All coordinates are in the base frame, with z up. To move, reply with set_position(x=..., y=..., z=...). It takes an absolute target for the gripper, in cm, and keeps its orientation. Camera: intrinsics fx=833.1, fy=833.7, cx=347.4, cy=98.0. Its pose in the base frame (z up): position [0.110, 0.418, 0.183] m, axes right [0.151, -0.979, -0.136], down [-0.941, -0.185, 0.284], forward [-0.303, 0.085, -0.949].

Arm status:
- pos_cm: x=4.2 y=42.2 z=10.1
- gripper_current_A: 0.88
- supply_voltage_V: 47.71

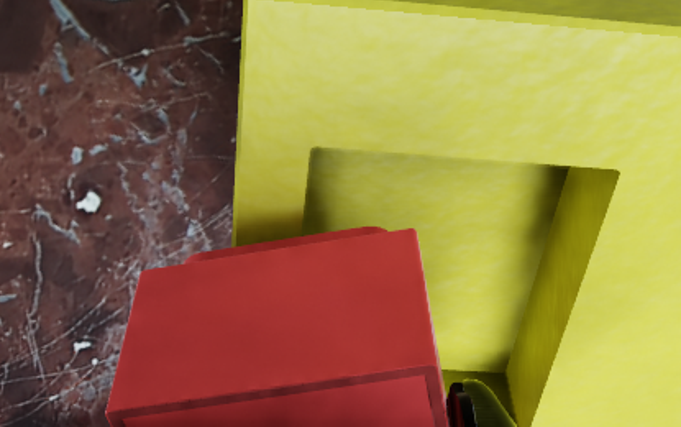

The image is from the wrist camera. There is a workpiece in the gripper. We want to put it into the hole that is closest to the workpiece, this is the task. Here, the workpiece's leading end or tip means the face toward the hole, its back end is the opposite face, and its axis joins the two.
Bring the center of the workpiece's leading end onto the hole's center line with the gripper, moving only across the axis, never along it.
set_position(x=4.8, y=40.8, z=10.0)
